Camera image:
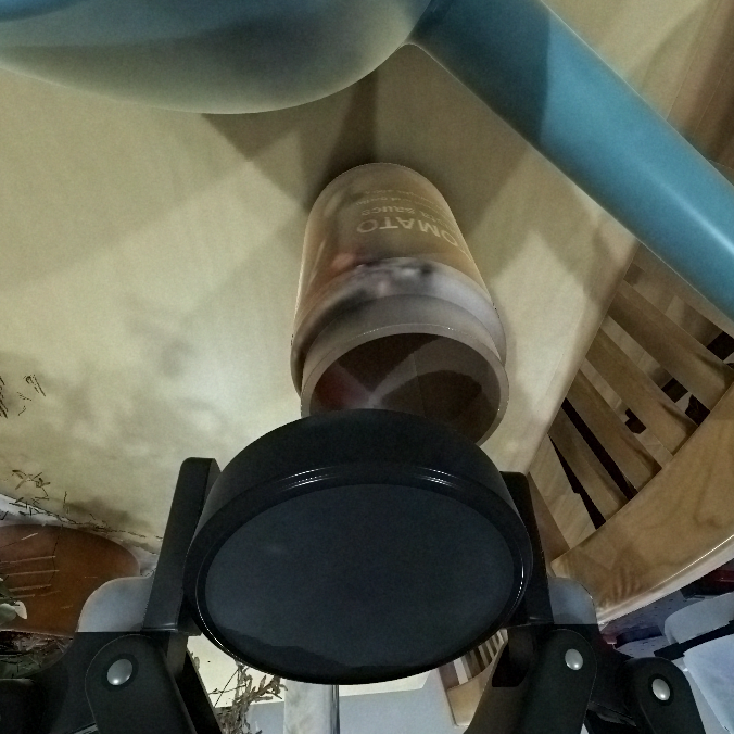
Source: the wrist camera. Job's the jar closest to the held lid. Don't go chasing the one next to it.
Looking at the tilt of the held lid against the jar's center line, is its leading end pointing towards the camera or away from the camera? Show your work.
Leading end at (362, 537)
10 mm back along its center line: (364, 570)
If it were straight, that would be at (364, 576)
The difference has a component of 4.6 px towards the camera
At about 1.88 px/mm, that's 4.6 / 1.88 = 2.4 mm
Its tail end leans asin(2.4 / 10) = 14° that way, so its leading end points away from the camera
=> Away
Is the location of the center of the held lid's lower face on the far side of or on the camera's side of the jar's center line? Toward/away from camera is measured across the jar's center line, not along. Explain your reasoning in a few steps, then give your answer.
Leading end at (362, 537), jar at (406, 413)
Gap along the axis ≈ 42.8 mm
Pushed straight on, it lands at (357, 415)
Its miss has a component of 3.1 px towards the camera
Scale that way ≈ 2.23 px/mm
Offset = 3.1 / 2.23 = 1.4 mm
=> Camera's side
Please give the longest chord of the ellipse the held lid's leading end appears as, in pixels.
306
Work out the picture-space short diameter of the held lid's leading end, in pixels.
217
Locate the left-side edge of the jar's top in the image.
(301, 423)
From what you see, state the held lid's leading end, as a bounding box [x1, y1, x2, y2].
[204, 408, 509, 626]
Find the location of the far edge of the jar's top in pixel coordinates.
(408, 475)
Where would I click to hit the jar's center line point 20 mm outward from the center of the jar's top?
(413, 462)
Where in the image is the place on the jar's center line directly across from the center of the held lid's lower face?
(424, 534)
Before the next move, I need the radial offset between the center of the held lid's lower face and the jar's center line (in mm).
15.5
